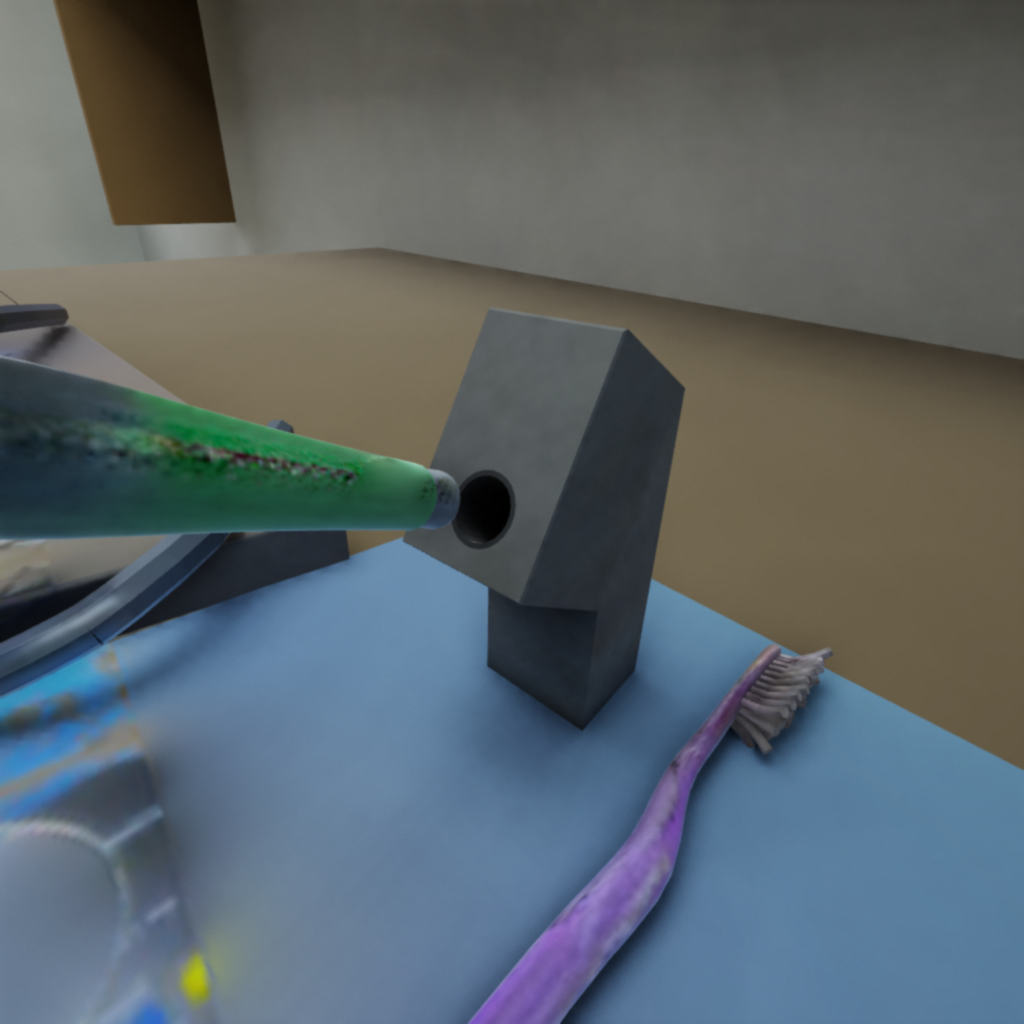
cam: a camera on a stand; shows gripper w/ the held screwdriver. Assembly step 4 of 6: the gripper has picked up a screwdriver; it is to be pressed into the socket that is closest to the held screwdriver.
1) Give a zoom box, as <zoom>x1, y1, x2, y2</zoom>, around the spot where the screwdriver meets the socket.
<zoom>220, 350, 550, 680</zoom>
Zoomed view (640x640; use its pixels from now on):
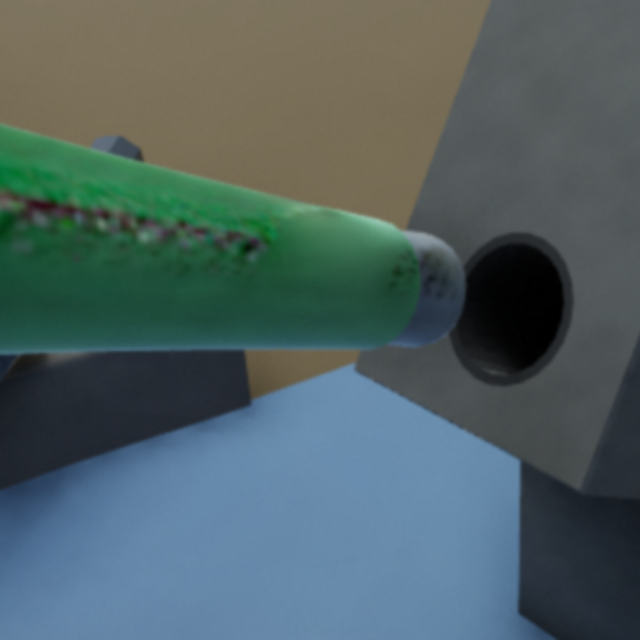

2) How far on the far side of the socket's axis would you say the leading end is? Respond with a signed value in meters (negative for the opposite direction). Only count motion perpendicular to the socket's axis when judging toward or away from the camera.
-0.0002

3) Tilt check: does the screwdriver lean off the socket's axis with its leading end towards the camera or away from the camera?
Away

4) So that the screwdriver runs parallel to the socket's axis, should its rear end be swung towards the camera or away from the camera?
Away

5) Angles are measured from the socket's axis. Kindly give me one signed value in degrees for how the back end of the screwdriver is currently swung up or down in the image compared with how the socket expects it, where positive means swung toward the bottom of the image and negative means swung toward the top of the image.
+6°

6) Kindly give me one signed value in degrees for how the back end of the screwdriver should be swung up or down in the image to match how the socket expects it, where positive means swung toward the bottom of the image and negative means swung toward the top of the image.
-6°
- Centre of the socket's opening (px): [508, 308]
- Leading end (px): [428, 291]
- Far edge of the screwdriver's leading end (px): [386, 279]
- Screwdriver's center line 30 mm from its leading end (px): [143, 259]
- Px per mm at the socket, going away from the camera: 8.3
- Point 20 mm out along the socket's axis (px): [358, 265]
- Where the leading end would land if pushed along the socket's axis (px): [508, 314]
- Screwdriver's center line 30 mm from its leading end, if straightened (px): [124, 205]
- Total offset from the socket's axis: 0.0005 m
